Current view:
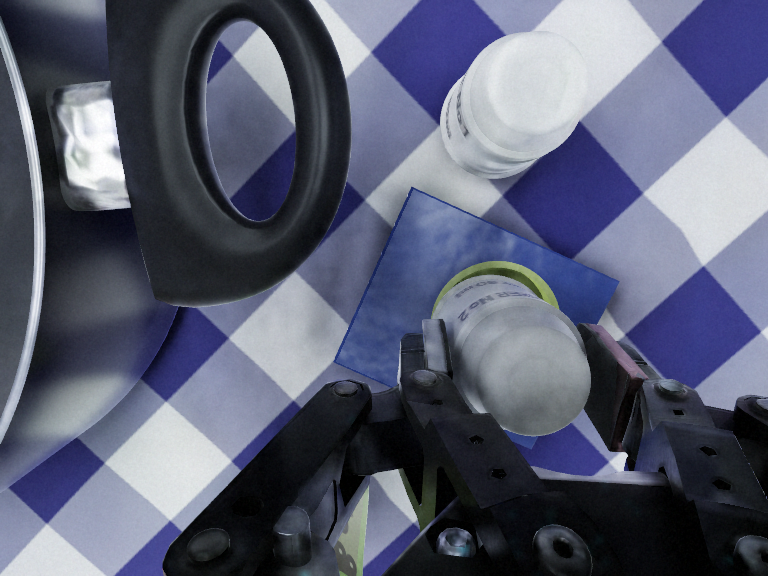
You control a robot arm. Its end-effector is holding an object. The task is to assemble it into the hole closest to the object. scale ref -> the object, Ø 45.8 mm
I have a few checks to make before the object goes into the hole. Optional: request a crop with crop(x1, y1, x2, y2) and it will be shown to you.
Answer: crop(390, 200, 620, 430)
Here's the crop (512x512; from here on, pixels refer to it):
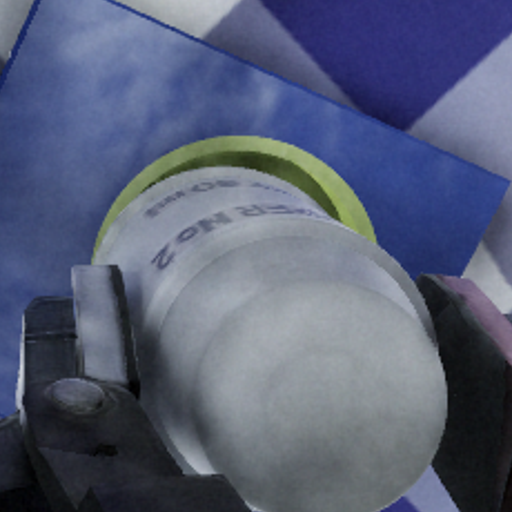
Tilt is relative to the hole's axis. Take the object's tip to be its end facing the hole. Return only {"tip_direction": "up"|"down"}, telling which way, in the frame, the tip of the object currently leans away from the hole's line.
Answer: {"tip_direction": "down"}
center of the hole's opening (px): [234, 279]
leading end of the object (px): [220, 298]
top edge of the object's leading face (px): [223, 166]
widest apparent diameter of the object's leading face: 268 px
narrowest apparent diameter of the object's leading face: 260 px
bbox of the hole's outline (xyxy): [106, 151, 365, 402]
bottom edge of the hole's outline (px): [230, 403]
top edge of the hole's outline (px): [239, 150]
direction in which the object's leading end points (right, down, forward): [0.03, -0.09, 1.00]
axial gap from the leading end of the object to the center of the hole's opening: 1.45 cm
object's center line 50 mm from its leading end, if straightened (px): [285, 389]
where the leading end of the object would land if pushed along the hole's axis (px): [207, 280]
